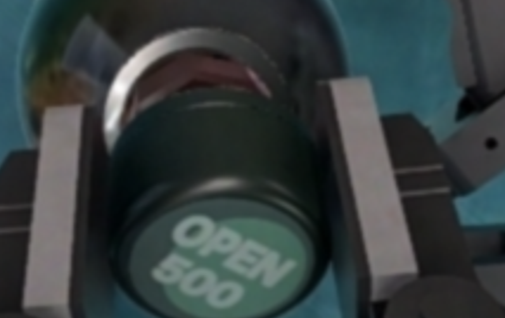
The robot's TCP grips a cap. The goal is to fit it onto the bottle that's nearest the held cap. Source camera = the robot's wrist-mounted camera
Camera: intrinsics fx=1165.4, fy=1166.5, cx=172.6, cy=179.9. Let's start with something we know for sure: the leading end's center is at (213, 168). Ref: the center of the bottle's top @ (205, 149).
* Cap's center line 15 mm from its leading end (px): (219, 244)
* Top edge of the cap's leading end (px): (217, 85)
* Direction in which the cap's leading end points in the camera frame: [-0.02, -0.68, 0.74]
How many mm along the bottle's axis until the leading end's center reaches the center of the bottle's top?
Unclear from nearly end-on: about 0 to 18 mm. A look from the side would help.
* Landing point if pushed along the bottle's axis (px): (208, 151)
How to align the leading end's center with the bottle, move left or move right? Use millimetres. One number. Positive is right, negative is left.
-0.3
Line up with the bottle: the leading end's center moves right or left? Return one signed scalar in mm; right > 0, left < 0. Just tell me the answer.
-0.3
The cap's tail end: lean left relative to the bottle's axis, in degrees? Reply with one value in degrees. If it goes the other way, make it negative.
1
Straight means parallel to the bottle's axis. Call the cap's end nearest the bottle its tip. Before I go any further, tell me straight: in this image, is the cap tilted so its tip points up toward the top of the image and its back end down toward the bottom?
Yes
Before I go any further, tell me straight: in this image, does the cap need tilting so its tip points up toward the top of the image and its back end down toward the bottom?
No
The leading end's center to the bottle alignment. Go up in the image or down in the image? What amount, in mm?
Up, 0.2 mm
